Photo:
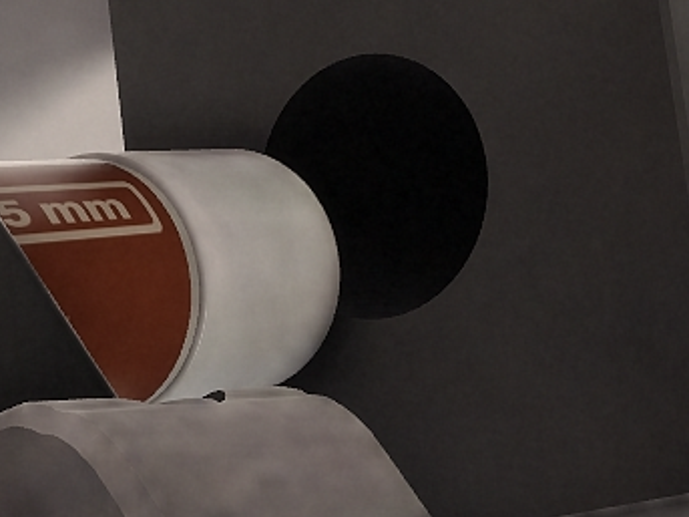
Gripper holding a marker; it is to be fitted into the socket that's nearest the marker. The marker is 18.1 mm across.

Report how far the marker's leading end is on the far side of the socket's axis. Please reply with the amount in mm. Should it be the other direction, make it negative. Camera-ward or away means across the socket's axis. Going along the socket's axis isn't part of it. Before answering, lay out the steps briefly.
Leading end at [238, 269], socket at [368, 186]
Gap along the axis ≈ 1.1 mm
Pushed straight in, it lands at [246, 269]
Its miss has a component of 119.3 px farther from the camera
Scale that way ≈ 11.37 px/mm
Offset = 119.3 / 11.37 = 10.5 mm
Answer: 10.5
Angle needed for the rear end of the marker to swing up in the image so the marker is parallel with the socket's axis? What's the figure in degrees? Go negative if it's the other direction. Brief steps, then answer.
Leading end at [238, 269]
10 mm back along its center line: [158, 279]
If it were straight, that would be at [155, 269]
The difference has a component of 10.0 px down in the image
At about 14.29 px/mm, that's 10.0 / 14.29 = 0.7 mm
Its rear end leans asin(0.7 / 10) = 4° that way, so its leading end points up in the image
Answer: 4
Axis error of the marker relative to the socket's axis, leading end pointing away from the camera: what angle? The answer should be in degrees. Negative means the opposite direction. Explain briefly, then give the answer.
If it were straight, the marker would be seen about 35° from end-on
It's seen about 34° from end-on
Its rear end leans 35 - 34 = 1° closer to the camera, so its leading end points farther from the camera
Answer: 1
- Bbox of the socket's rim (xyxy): [260, 53, 487, 318]
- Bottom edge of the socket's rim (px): [364, 319]
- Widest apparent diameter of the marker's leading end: 242 px
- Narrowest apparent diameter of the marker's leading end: 199 px
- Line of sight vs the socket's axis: 31°
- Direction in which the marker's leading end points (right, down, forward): [0.56, -0.02, 0.82]
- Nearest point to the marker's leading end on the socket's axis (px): [361, 185]
